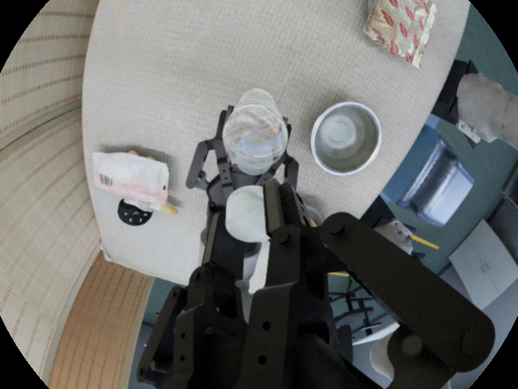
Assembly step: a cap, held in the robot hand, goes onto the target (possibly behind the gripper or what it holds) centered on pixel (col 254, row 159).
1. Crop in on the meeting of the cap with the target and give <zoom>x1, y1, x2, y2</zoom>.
<zoom>160, 120, 310, 270</zoom>
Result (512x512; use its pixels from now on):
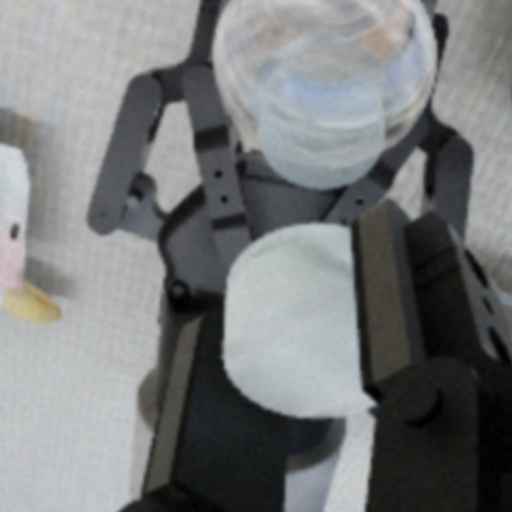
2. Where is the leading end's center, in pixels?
(316, 294)
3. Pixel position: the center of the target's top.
(321, 135)
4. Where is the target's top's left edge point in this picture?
(257, 134)
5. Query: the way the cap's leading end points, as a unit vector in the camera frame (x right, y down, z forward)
[-0.05, -0.65, 0.76]
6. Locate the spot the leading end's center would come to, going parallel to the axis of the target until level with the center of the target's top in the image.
(318, 200)
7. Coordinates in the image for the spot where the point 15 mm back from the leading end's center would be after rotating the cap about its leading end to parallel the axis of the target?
(314, 355)
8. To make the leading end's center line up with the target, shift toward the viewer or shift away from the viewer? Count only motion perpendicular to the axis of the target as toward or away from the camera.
Toward
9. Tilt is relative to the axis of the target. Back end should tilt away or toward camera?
toward
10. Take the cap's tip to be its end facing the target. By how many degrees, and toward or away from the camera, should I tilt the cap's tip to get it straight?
4 degrees, away from the camera.
